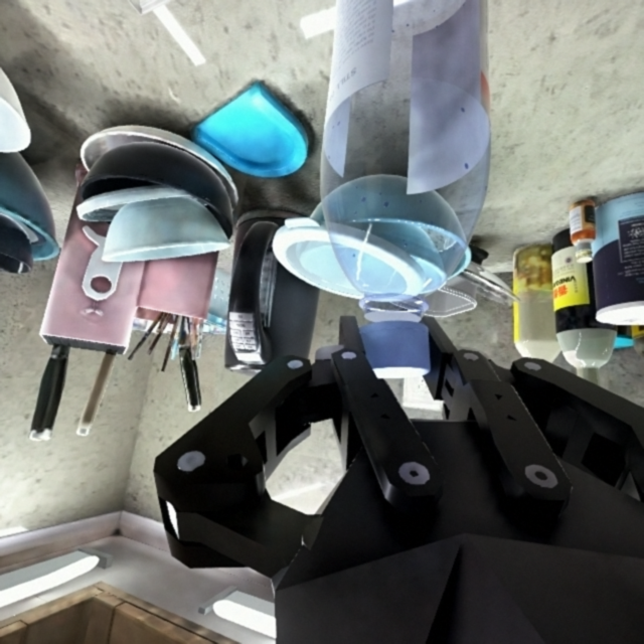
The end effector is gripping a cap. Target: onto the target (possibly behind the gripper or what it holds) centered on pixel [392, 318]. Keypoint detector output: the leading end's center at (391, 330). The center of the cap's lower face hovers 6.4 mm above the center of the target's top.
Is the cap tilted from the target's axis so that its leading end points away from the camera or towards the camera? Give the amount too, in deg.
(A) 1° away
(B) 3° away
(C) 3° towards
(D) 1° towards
B
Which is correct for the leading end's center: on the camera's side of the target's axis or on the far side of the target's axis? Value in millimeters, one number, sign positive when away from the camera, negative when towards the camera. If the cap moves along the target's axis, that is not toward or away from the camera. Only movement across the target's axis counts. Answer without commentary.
-4
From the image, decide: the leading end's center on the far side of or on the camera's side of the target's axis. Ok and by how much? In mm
4 mm to the camera's side
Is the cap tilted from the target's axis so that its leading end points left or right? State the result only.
Left
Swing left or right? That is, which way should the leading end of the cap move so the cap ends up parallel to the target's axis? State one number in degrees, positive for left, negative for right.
-6
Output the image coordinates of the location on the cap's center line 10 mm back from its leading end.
(392, 353)
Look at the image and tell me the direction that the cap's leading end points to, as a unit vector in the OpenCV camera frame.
[0.00, -0.96, 0.29]
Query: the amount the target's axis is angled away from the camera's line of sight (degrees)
75
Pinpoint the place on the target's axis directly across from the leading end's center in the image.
(391, 332)
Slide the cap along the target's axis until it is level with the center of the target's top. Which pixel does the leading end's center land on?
(392, 316)
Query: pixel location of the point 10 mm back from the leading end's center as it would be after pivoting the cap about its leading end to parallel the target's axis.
(390, 353)
